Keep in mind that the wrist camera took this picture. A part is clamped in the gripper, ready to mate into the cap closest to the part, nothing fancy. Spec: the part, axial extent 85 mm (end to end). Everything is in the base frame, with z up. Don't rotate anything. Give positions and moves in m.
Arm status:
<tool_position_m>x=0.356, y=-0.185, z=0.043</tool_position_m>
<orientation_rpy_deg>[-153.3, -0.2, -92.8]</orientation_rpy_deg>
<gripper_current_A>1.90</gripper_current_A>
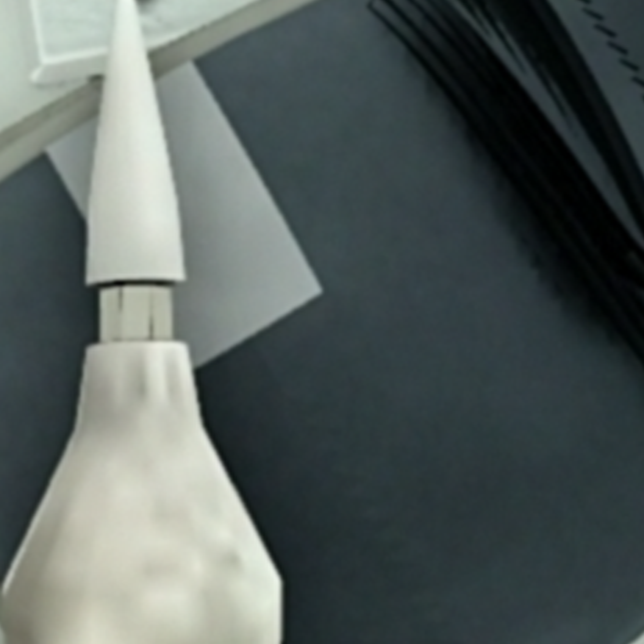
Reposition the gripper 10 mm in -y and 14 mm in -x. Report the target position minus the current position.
x=-0.014, y=-0.010, z=0.000
